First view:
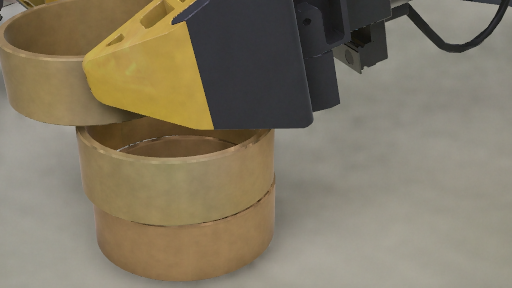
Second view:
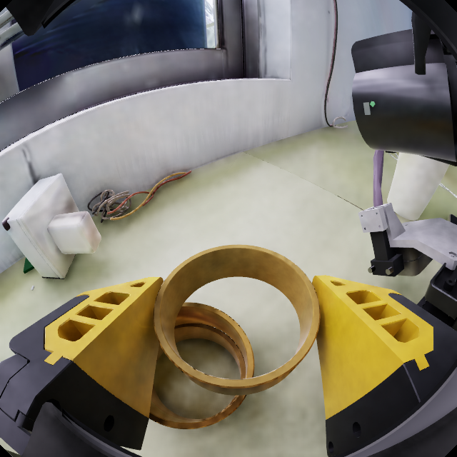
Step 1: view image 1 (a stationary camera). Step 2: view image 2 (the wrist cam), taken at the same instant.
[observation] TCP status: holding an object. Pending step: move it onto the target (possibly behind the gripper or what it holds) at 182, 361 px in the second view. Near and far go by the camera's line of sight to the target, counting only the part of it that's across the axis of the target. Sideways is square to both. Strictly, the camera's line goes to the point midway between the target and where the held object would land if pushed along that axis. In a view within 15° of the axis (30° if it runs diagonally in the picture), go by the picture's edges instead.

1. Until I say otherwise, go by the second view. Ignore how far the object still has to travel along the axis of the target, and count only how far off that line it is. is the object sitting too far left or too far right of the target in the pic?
too far right
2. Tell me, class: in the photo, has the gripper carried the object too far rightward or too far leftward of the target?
It has carried it too far rightward.
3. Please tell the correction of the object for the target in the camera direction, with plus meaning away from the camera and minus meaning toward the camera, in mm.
-6 mm
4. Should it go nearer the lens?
Yes
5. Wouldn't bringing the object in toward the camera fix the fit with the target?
Yes
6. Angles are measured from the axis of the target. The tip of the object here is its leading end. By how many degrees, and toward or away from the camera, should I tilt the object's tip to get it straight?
3 degrees, away from the camera.
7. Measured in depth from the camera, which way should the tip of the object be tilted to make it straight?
Away from the camera
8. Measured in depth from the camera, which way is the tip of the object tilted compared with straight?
Toward the camera
